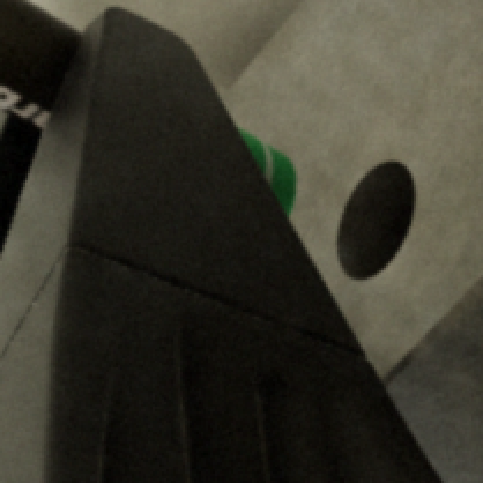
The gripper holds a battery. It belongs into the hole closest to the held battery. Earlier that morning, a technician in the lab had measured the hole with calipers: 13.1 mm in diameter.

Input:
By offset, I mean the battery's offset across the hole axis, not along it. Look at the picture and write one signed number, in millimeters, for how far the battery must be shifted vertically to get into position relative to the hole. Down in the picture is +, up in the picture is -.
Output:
-4.4 mm
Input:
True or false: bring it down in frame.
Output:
False
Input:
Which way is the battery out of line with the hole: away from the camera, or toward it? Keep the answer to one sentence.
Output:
It is out of line toward the camera.
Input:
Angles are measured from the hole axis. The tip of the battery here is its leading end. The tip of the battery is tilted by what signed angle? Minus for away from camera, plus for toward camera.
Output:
-8°
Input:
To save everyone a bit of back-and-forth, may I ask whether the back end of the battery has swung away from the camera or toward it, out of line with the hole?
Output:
Toward
